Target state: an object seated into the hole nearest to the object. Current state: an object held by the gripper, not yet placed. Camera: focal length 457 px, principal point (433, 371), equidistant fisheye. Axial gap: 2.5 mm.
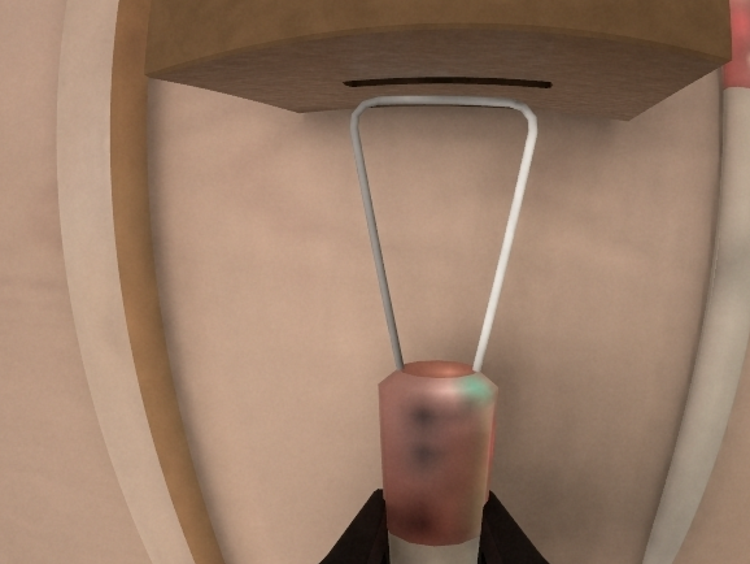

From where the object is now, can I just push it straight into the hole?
Not yet. Roll the object 8.7° counterclockwise, as seen from its back end. Then slide it straight in.
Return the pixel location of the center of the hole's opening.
(445, 80)
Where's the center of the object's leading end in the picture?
(444, 95)
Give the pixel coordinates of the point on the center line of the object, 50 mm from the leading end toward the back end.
(439, 372)
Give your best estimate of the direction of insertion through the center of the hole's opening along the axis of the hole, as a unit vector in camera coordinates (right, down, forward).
[0.03, -0.92, -0.39]
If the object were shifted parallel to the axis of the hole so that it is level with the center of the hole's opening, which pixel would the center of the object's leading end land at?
(444, 82)
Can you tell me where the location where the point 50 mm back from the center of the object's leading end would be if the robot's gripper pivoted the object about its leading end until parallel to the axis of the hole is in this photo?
(433, 372)
